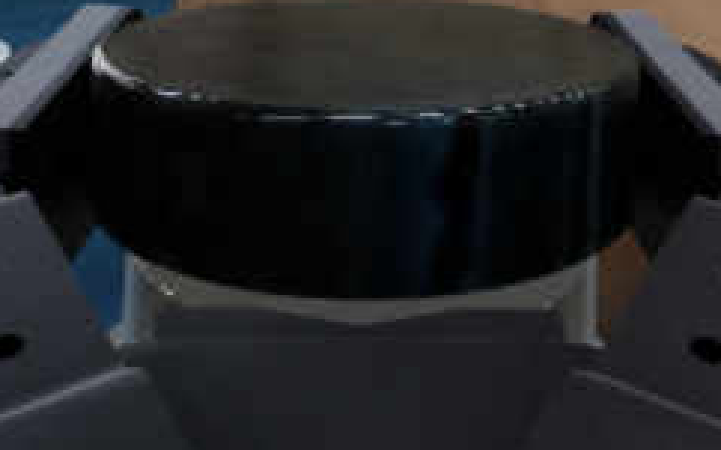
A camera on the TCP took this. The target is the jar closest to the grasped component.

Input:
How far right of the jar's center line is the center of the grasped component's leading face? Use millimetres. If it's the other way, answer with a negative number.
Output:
-0.1
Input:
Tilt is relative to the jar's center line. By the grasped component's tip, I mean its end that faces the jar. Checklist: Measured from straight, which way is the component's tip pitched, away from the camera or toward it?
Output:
The tip is pitched 3° toward the camera.
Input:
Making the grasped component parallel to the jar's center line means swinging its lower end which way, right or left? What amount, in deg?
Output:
Left, 1°
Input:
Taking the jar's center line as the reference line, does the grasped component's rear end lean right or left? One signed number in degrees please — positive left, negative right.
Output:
1
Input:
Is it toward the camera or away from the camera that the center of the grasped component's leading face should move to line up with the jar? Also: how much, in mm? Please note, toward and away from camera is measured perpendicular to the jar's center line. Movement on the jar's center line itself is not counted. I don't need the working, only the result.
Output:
Away, 3.3 mm
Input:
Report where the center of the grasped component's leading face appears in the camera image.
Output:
(364, 181)
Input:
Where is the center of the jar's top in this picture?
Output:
(364, 218)
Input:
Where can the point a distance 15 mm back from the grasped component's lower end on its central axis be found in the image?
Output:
(366, 58)
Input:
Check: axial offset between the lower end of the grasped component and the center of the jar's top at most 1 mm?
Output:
No
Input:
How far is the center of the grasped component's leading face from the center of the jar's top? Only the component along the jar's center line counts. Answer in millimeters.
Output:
6.0 mm
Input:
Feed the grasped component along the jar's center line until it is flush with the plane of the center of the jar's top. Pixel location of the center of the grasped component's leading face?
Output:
(363, 230)
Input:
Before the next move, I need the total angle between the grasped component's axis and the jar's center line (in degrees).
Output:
3°
